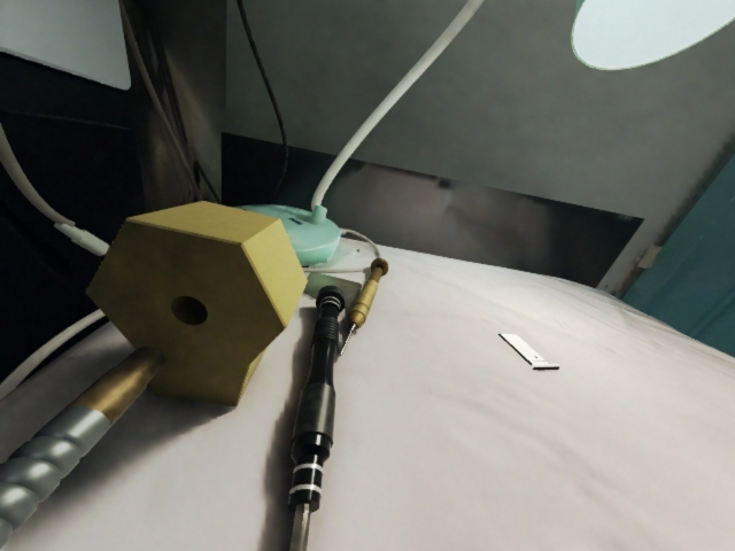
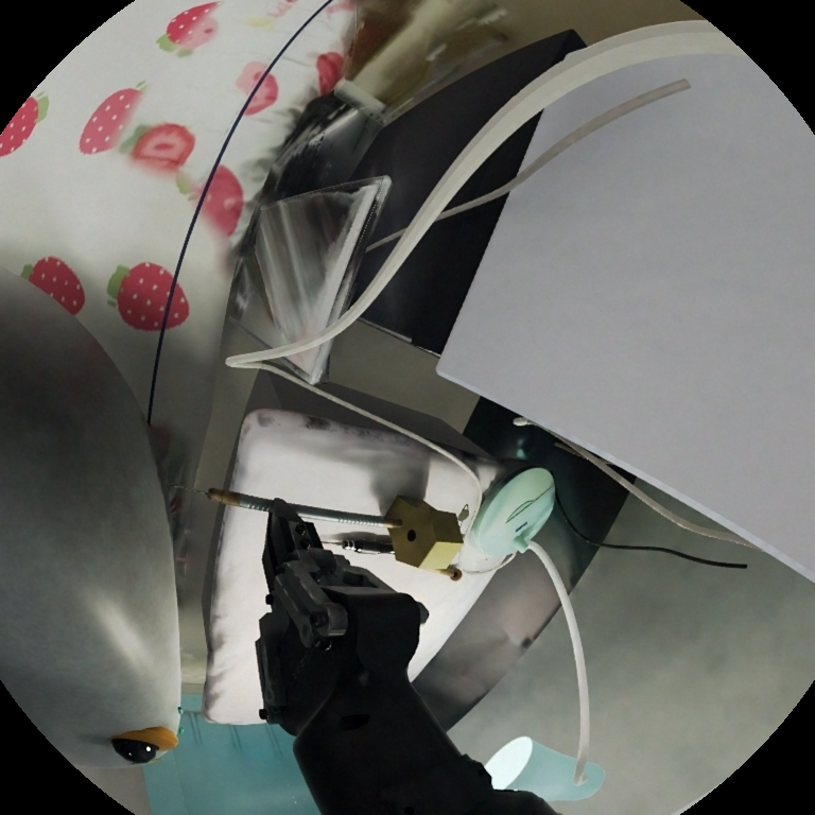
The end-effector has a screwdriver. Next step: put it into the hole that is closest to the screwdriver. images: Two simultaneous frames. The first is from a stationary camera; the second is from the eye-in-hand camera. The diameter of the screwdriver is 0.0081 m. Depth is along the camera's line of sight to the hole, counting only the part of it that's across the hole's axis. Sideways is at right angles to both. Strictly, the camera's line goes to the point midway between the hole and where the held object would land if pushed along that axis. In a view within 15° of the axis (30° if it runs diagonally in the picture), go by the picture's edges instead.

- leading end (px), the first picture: (154, 353)
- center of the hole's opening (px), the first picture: (189, 311)
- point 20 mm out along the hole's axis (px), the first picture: (125, 365)
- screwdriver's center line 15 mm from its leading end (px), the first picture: (100, 406)
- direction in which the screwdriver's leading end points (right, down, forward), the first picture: [-0.08, -0.42, 0.91]
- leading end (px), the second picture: (400, 523)
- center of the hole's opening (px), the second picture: (411, 535)
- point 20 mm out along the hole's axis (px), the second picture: (391, 533)
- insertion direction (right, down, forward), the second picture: [0.73, 0.33, 0.60]
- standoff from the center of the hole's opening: 8.2 mm
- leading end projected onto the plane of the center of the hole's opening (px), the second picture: (408, 524)
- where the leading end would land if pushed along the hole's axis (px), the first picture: (176, 333)

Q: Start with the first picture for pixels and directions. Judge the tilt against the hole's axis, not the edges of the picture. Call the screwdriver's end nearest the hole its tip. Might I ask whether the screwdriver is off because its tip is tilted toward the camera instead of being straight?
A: No

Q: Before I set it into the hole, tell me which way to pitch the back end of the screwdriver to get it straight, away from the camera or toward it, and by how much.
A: Away from the camera by 2.1°

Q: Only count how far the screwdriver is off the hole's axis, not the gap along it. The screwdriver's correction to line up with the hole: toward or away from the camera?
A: Toward

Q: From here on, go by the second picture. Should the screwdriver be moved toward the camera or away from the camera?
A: toward the camera
